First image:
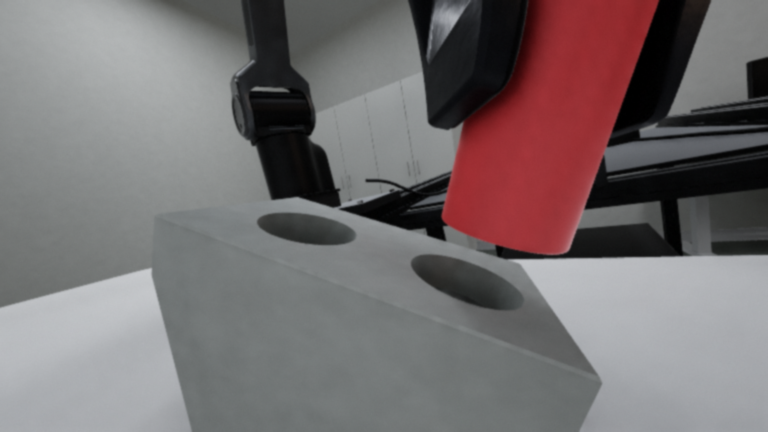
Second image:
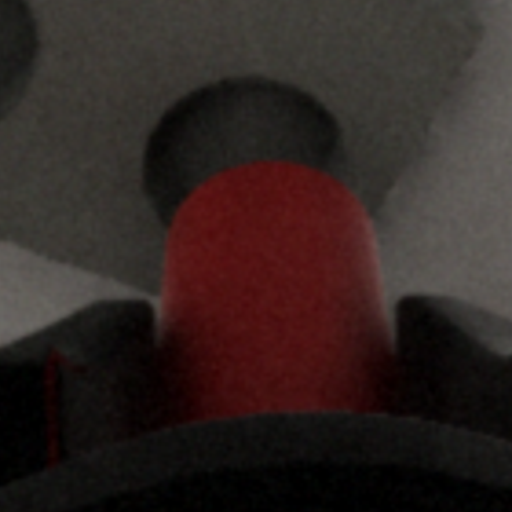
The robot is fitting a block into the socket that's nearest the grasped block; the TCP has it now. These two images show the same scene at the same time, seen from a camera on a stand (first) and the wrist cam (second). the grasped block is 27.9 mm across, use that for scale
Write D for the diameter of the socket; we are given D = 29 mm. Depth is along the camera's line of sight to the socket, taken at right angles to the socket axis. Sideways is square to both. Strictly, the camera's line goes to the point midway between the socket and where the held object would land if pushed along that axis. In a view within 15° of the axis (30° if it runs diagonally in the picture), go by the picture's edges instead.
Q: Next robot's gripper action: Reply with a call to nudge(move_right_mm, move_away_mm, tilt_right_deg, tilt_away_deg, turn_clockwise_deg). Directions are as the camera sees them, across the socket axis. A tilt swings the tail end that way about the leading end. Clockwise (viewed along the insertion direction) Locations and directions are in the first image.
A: nudge(-4.3, 1.9, 2, 3, 0)
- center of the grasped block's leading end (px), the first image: [499, 231]
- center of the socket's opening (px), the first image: [464, 277]
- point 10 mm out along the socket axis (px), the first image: [476, 241]
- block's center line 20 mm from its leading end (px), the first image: [524, 145]
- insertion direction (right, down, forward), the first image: [-0.23, 0.95, 0.21]
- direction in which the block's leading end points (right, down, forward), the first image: [-0.17, 0.96, 0.24]
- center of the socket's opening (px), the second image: [245, 169]
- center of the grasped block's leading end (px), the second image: [271, 249]
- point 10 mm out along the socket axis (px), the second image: [250, 206]
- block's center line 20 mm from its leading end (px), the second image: [274, 344]
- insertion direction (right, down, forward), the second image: [-0.10, -0.41, 0.91]
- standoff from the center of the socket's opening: 14.5 mm
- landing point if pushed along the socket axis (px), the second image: [262, 193]
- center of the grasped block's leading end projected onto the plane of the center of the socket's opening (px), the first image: [480, 286]
